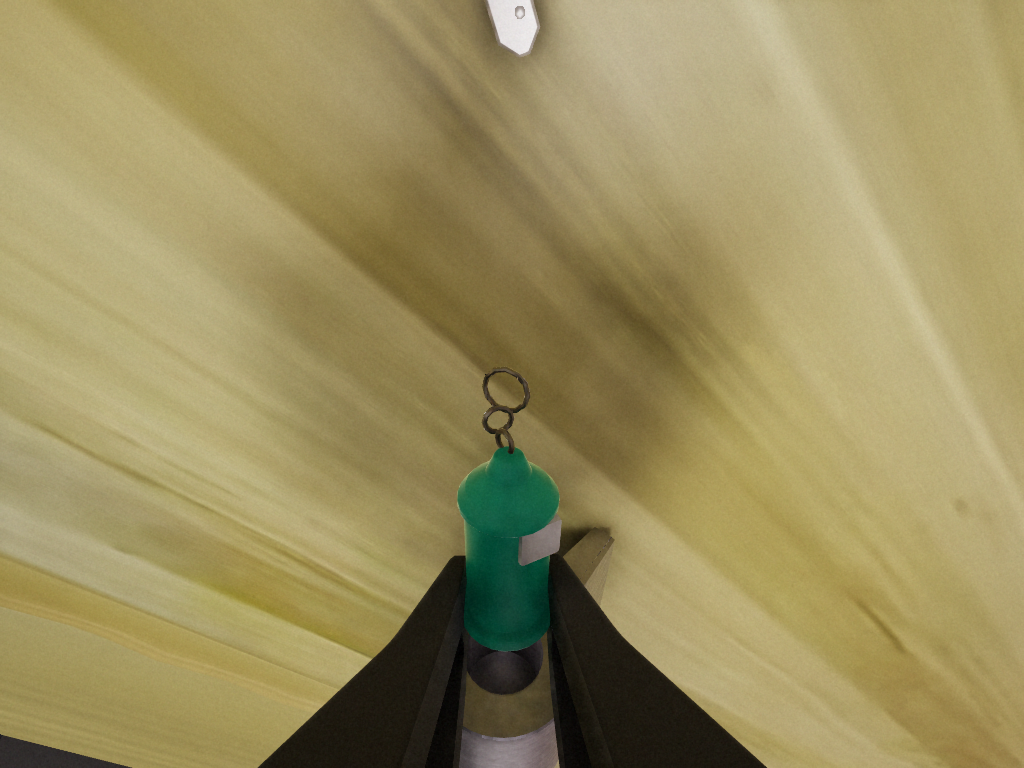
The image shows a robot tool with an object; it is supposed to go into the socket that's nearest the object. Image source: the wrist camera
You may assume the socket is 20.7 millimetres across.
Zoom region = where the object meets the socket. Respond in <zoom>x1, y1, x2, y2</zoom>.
<zoom>220, 248, 740, 768</zoom>
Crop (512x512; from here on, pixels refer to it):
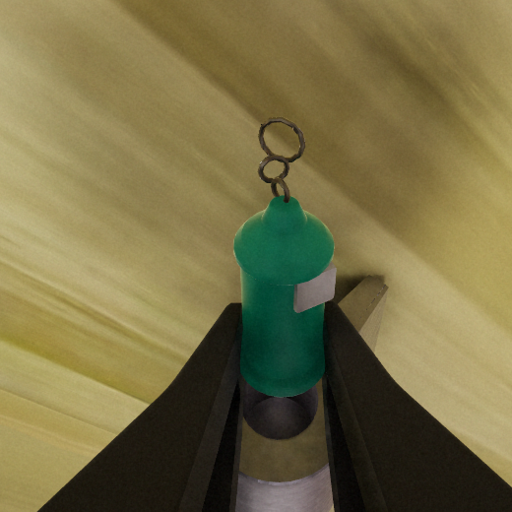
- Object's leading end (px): [282, 355]
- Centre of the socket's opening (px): [279, 397]
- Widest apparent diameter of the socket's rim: 80 px
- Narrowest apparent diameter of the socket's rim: 79 px
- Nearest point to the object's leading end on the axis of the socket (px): [281, 317]
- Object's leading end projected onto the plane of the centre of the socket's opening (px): [280, 433]

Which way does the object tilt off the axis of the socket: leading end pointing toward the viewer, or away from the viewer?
Toward

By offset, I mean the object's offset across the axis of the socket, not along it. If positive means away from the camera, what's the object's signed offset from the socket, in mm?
-9 mm

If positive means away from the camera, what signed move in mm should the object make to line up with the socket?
+9 mm
